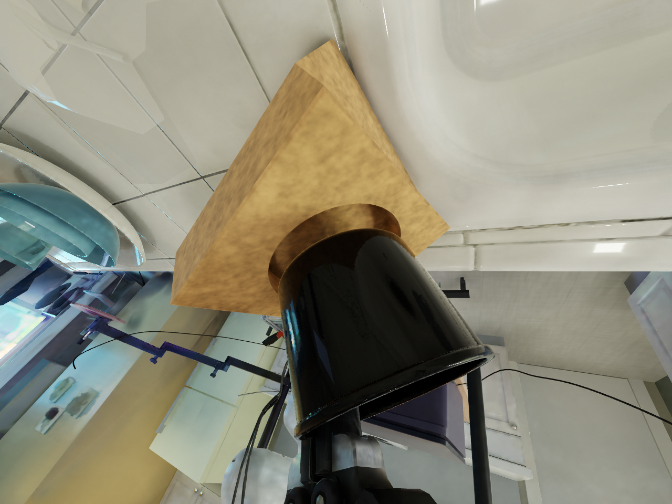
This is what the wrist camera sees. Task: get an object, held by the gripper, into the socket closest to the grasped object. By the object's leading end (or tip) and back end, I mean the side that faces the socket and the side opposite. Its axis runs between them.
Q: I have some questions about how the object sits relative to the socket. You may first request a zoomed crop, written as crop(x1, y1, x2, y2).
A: crop(170, 100, 540, 470)
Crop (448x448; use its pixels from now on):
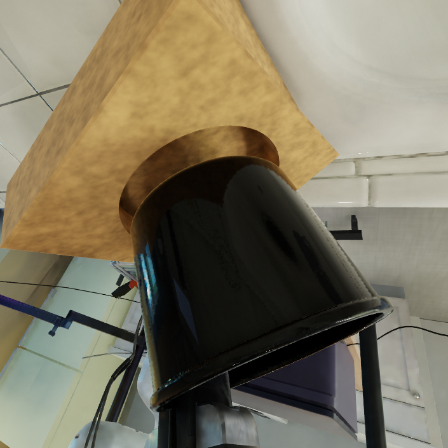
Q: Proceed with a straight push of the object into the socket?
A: Not yet. Swing the object's back end 2.8 degrees right, pivoting on its leading end. Then guide it straight in.
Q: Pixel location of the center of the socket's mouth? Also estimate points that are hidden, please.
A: (204, 196)
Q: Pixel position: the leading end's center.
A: (209, 210)
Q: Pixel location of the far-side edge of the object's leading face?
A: (225, 240)
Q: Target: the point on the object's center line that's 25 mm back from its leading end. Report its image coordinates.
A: (231, 260)
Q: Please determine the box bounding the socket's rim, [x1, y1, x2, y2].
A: [118, 125, 279, 246]
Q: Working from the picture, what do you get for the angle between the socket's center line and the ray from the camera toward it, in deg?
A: 53.8
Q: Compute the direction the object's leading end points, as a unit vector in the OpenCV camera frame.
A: [-0.31, -0.72, 0.62]
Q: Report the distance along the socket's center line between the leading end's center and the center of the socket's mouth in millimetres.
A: 8 mm
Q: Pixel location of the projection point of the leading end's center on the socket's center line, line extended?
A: (211, 209)
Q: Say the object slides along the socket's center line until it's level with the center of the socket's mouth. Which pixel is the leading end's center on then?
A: (203, 197)
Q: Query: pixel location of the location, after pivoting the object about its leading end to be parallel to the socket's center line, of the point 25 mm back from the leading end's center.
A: (233, 259)
